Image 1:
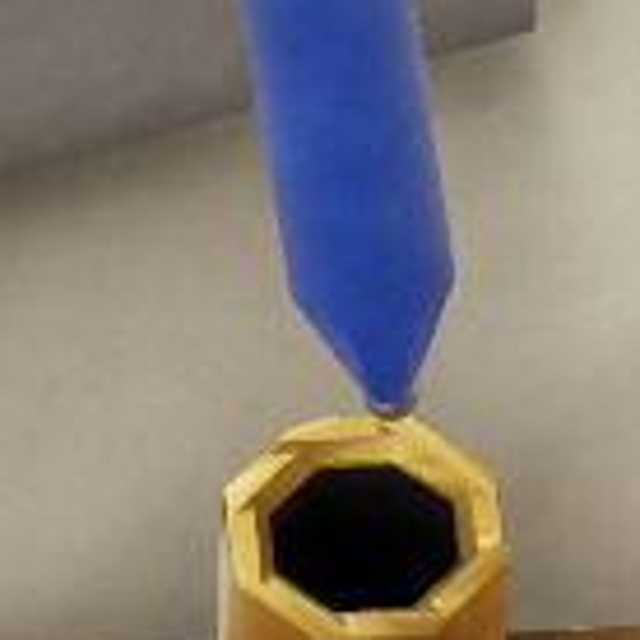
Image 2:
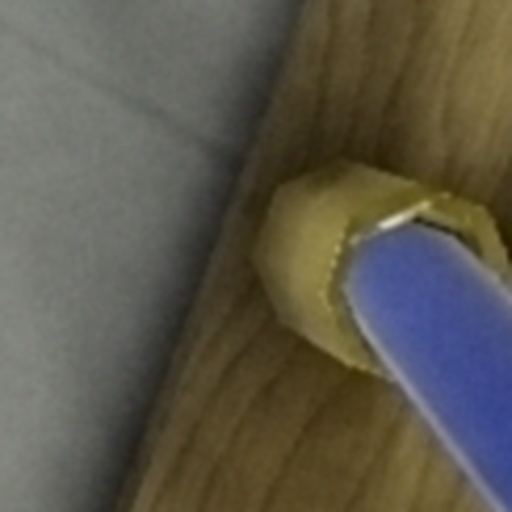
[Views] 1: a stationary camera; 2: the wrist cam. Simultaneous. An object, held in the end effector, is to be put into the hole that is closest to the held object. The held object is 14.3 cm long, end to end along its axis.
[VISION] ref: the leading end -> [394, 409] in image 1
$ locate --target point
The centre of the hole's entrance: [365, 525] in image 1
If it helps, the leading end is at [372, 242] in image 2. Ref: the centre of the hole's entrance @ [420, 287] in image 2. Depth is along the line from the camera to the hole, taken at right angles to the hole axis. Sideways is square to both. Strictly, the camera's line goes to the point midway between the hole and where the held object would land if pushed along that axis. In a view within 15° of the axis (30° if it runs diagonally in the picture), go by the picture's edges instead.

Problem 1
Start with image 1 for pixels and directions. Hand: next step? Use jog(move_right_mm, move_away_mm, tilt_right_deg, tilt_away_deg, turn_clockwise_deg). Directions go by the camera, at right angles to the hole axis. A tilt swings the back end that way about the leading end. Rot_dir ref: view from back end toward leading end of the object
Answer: jog(-1.5, -6.7, 7, 0, 0)
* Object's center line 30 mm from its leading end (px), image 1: [344, 103]
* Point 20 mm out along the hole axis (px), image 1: [371, 327]
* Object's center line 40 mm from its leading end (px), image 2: [477, 364]
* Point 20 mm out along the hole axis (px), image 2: [485, 320]
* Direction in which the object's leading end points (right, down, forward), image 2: [-0.26, -0.12, 0.96]
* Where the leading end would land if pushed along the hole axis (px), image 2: [363, 238]
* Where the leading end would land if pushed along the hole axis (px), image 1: [393, 439]
